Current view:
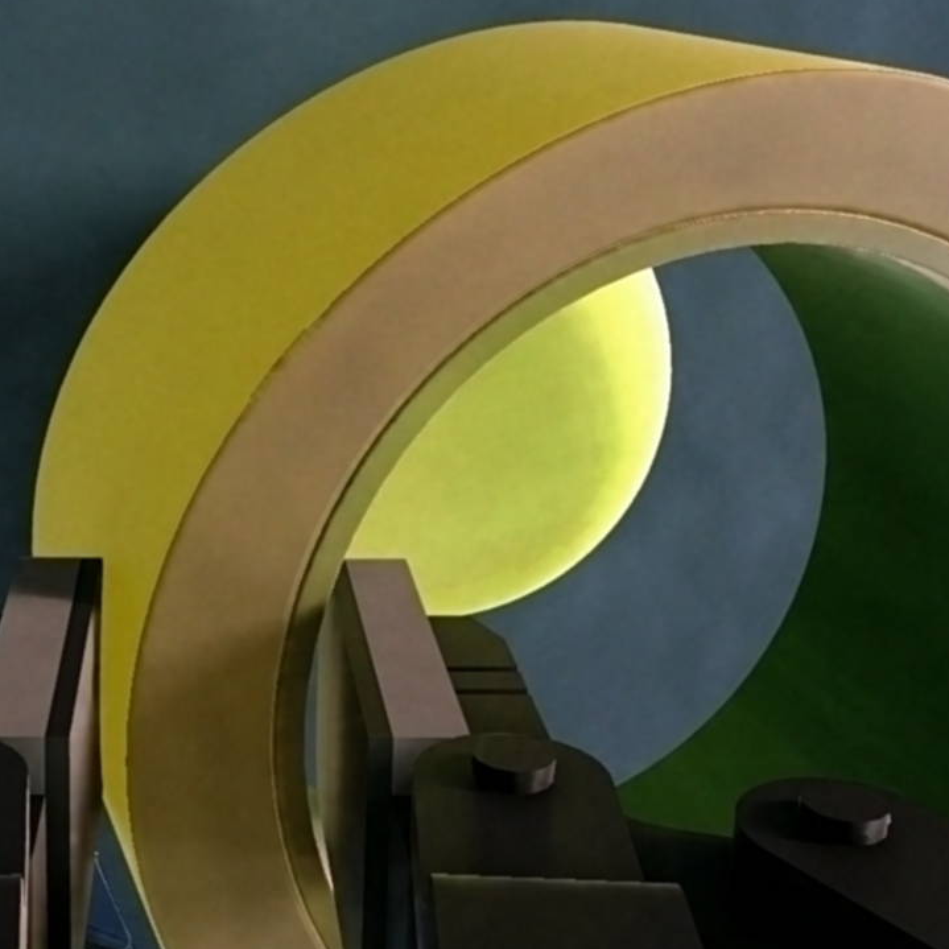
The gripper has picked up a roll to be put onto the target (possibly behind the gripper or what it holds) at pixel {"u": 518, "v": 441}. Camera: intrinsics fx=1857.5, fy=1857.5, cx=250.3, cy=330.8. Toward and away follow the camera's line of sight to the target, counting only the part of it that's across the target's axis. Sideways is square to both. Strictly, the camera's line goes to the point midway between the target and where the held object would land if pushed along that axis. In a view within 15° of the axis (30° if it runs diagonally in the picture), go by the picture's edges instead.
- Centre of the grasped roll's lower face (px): (513, 500)
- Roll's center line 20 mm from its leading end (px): (592, 564)
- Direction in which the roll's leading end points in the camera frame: [-0.25, -0.23, 0.94]
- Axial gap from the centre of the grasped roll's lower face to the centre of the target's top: 10 mm
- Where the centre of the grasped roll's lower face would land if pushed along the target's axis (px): (476, 470)

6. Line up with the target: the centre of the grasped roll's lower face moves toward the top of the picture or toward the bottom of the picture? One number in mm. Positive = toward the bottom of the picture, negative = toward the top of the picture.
-6

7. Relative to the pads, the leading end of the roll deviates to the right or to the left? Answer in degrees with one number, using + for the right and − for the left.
-13.1

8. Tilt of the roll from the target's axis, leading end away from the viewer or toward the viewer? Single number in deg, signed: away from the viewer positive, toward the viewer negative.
2.8

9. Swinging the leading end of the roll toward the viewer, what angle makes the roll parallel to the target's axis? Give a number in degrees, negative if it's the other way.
2.8

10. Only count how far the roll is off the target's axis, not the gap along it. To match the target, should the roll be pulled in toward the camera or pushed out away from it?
Pushed out

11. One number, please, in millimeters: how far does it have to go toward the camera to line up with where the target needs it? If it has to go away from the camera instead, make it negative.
-2 mm
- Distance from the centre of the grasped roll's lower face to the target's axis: 6 mm
